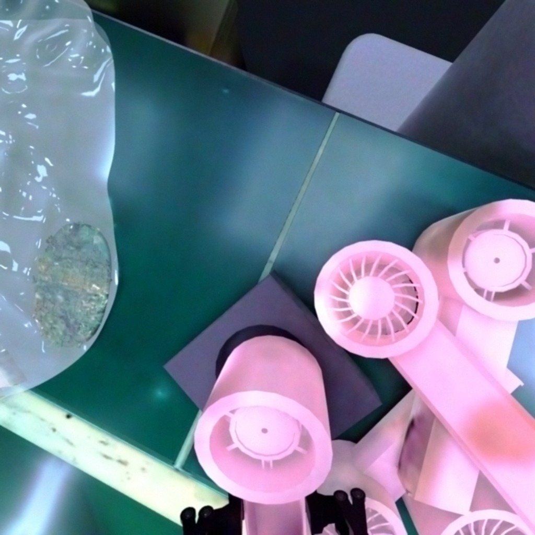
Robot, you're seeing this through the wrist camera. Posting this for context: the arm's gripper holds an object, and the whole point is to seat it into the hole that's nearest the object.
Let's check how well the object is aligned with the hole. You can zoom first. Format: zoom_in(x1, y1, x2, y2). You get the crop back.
zoom_in(180, 300, 380, 500)
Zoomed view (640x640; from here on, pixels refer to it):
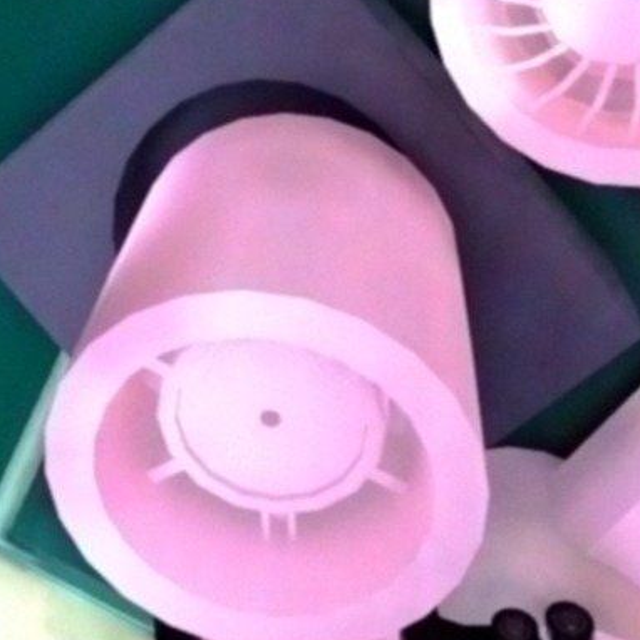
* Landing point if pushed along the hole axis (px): [299, 238]
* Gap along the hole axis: 8.4 mm
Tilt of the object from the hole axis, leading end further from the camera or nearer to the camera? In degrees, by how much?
10° nearer
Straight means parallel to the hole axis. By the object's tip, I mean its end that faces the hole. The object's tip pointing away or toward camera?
toward
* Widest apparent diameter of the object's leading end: 323 px
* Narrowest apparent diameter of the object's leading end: 274 px
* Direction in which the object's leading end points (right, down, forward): [0.12, -0.25, 0.96]
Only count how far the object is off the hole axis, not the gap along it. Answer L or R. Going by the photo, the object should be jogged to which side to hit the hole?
L
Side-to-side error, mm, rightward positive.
6.0 mm
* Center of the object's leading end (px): [295, 258]
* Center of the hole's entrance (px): [268, 236]
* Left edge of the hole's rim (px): [115, 194]
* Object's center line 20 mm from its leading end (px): [283, 335]
